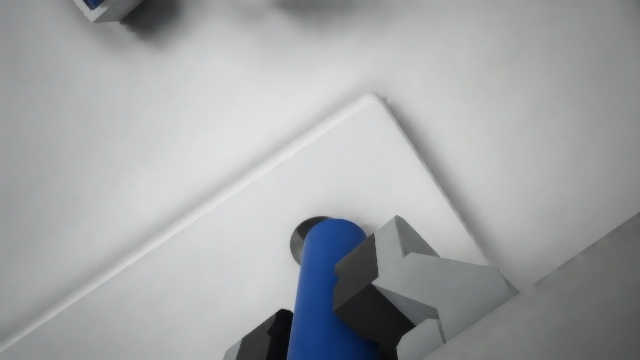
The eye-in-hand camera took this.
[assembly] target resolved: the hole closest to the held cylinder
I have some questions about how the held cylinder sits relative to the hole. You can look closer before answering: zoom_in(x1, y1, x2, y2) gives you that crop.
zoom_in(190, 90, 460, 360)
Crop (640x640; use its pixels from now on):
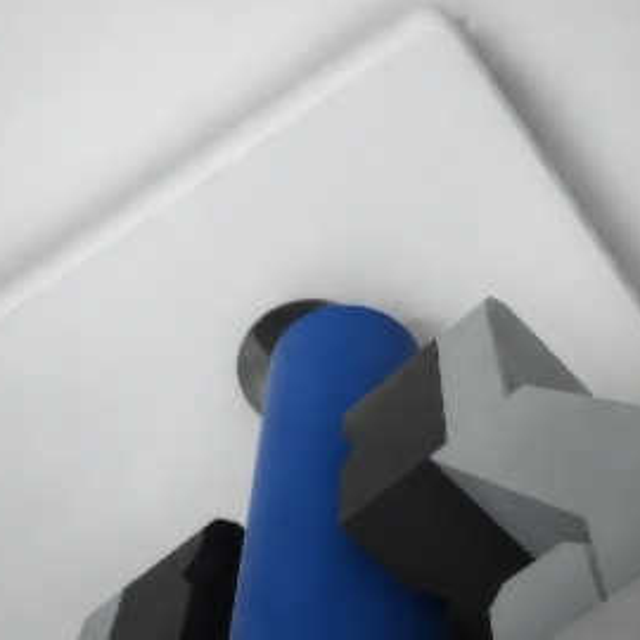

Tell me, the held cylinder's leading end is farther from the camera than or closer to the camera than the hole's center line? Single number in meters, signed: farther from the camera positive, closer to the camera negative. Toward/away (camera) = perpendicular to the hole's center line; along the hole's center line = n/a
-0.004

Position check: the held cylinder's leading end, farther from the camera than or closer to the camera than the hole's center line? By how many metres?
closer, 0.004 m

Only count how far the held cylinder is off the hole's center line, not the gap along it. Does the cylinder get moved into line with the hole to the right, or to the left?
left

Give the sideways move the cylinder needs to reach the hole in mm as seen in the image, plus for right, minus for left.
-3 mm
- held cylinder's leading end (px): [347, 372]
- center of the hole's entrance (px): [315, 370]
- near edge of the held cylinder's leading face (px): [351, 302]

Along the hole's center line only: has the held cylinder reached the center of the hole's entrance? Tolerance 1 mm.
no
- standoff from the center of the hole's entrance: 0.006 m
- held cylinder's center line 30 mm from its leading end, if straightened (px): [341, 563]
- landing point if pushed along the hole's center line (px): [348, 343]
